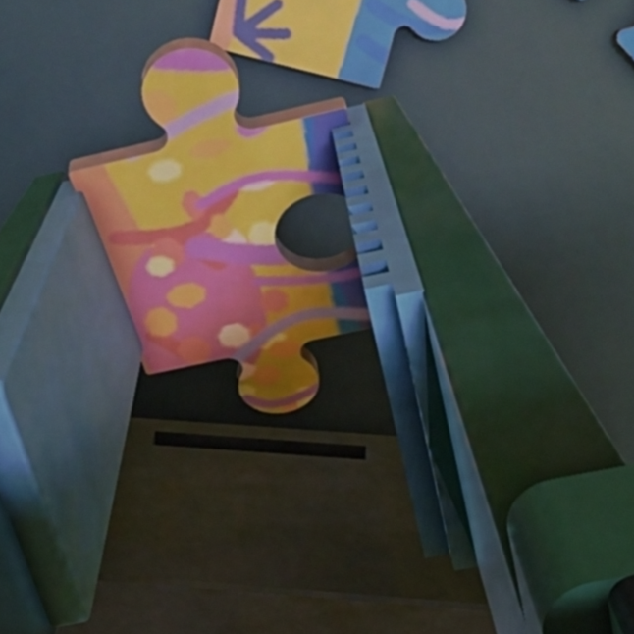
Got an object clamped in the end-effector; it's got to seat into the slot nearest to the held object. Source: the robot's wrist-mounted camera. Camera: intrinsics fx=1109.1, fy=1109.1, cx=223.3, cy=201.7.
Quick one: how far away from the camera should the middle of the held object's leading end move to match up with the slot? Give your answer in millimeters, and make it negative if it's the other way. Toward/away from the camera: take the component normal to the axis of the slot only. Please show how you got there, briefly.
Leading end at [286, 405], slot at [259, 445]
Gap along the axis ≈ 18.2 mm
Pushed straight in, it lands at [280, 515]
Its miss has a component of 68.8 px toward the camera
Scale that way ≈ 4.99 px/mm
Offset = 68.8 / 4.99 = 13.8 mm
Answer: 13.8
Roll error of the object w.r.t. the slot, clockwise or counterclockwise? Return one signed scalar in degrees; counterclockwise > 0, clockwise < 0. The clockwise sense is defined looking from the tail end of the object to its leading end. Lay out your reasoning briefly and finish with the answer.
Across its leading end, its midline runs from [258, 411] to [314, 400]
Matched to the slot, that would run from [258, 409] to [314, 402]
So it's rolled about 6° counterclockwise
Answer: 6
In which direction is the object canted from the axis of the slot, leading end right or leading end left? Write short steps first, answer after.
Leading end at [286, 405]
50 mm back along its center line: [181, 56]
If it were straight, that would be at [308, 20]
The difference has a component of 123.8 px left
At about 9.83 px/mm, that's 123.8 / 9.83 = 12.6 mm
Its tail end leans asin(12.6 / 50) = 15° that way, so its leading end points right
Answer: Right
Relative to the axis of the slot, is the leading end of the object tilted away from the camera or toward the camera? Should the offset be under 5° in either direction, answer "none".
Away
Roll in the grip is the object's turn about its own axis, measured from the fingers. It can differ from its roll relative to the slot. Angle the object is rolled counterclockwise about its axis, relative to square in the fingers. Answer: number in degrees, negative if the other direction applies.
0
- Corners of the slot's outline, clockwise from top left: [154, 431], [365, 445], [366, 459], [152, 444]
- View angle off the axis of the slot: 50°
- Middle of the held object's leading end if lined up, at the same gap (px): [263, 340]
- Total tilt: 16°
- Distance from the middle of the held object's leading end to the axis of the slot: 14.2 mm
